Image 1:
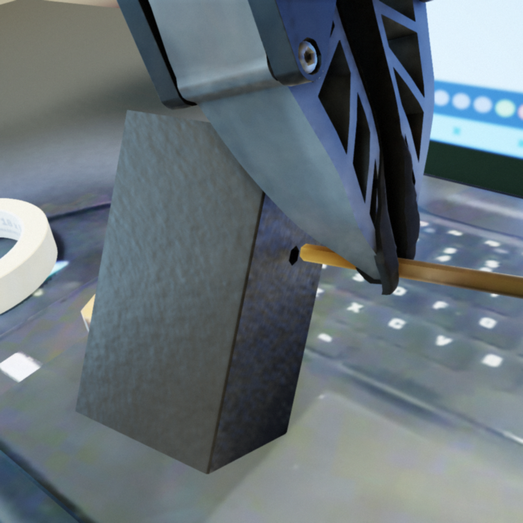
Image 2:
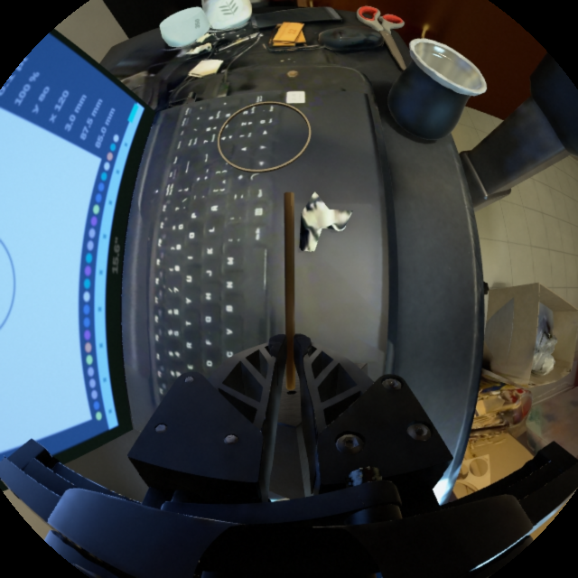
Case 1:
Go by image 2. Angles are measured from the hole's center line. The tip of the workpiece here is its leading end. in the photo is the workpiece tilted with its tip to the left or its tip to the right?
left
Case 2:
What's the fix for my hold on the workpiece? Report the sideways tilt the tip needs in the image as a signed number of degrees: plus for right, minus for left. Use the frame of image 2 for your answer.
5°
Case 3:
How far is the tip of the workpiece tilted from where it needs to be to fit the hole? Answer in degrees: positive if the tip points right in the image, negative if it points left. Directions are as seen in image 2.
-5°
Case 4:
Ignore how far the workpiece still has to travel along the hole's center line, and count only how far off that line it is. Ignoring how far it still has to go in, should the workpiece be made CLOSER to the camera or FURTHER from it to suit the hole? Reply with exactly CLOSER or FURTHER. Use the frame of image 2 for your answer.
FURTHER
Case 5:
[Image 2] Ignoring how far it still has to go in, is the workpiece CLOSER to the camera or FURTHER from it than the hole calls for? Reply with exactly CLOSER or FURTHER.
CLOSER
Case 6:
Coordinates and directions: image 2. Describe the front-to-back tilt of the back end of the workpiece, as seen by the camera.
Leaning toward the camera
